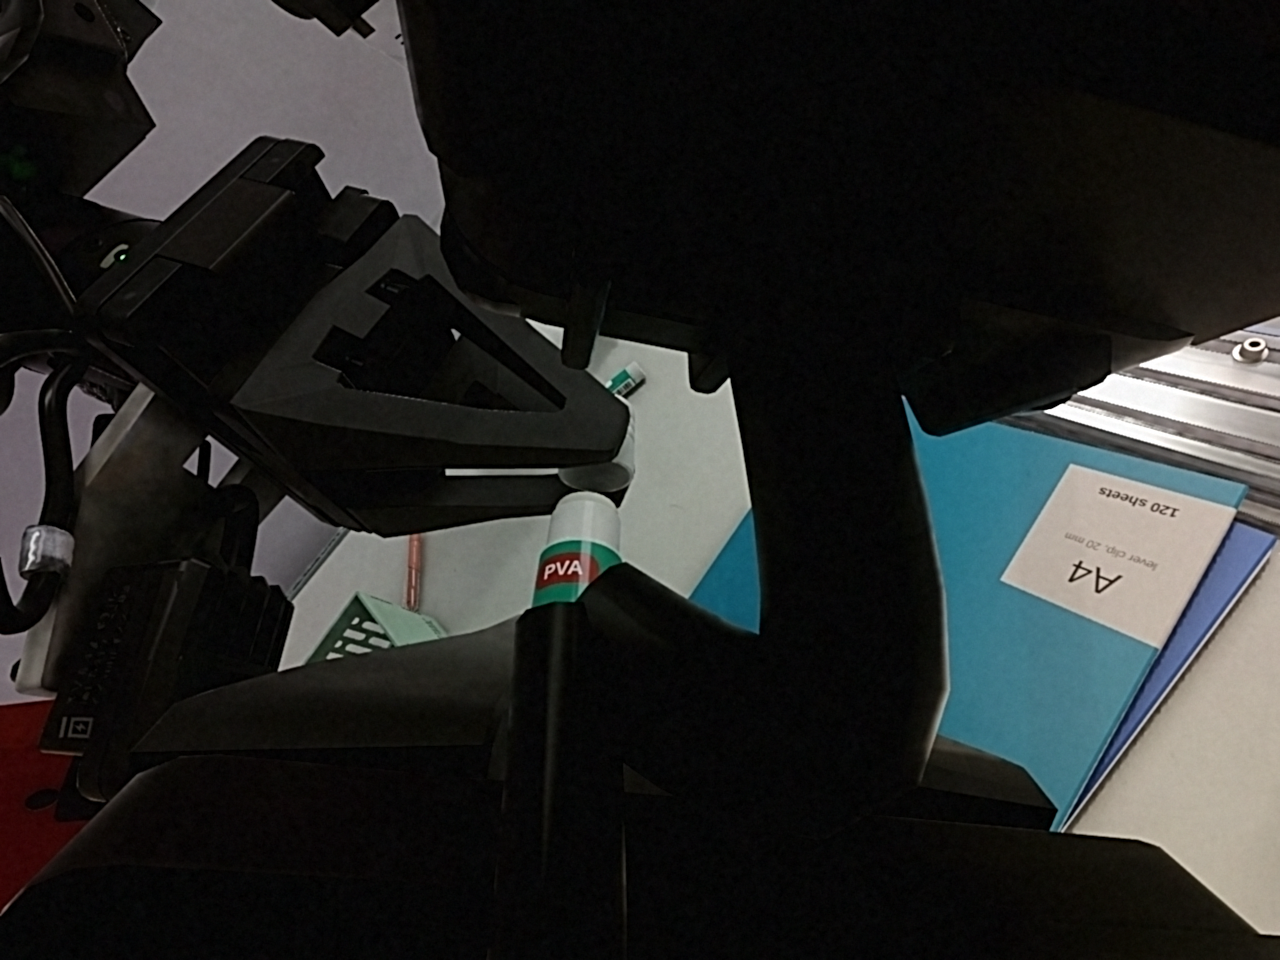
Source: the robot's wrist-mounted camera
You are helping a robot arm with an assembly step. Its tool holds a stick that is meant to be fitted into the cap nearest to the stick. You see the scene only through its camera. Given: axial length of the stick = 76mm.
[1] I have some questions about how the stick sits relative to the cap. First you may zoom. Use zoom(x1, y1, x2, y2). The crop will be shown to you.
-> zoom(470, 420, 690, 640)
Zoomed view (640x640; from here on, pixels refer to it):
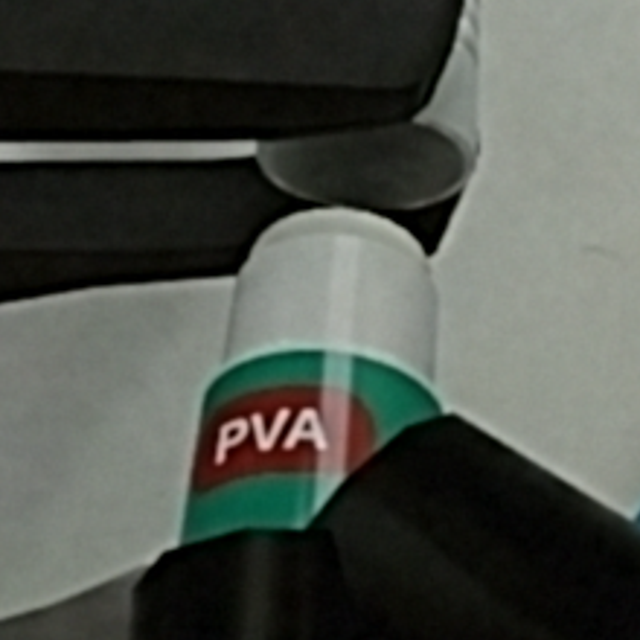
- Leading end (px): [341, 263]
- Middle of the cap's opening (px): [366, 162]
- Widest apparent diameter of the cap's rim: 200 px
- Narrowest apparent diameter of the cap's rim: 94 px
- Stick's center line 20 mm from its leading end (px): [319, 462]
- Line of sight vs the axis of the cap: 62°
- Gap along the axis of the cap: 9.9 mm
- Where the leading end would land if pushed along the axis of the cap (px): [347, 163]
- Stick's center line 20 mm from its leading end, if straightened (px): [327, 489]
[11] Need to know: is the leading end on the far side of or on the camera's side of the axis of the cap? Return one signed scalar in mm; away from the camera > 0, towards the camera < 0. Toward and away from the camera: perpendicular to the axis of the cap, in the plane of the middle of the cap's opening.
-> 0.4
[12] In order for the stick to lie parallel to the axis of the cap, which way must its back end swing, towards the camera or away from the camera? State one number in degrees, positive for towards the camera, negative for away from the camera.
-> -14
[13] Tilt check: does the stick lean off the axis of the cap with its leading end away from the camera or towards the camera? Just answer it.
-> Away
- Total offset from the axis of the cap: 1.8 mm
